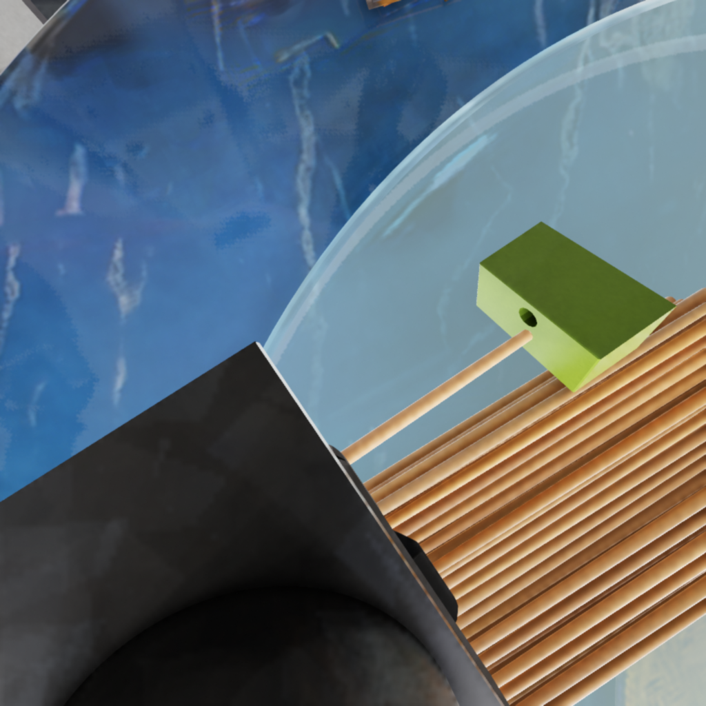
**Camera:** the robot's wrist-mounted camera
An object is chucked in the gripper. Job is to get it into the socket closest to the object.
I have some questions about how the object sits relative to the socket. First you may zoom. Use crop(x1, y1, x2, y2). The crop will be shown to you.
crop(470, 250, 630, 410)
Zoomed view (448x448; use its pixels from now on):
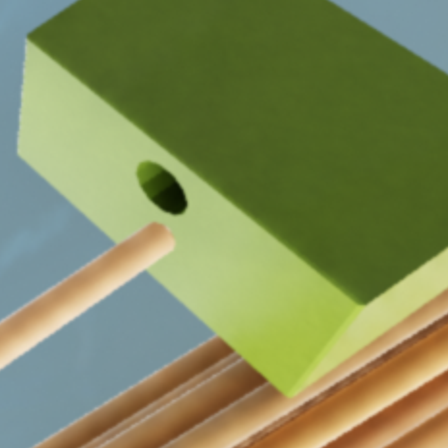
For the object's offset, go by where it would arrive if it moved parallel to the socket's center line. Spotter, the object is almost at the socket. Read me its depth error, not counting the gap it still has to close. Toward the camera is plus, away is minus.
+17.8 mm
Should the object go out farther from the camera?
Yes
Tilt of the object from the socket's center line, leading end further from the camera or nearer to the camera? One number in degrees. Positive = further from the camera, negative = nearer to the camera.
0
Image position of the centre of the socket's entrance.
(161, 188)
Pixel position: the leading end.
(165, 233)
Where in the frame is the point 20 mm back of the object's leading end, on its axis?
(58, 305)
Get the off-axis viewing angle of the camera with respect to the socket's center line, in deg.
62 degrees
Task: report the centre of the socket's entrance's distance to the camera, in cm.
18.7 cm
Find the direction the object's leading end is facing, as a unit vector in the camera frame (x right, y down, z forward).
[0.83, -0.55, 0.05]
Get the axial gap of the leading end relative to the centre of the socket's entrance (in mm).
13.6 mm
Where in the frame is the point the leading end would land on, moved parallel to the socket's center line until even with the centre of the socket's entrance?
(236, 184)
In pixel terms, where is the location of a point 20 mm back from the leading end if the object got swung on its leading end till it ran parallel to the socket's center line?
(59, 306)
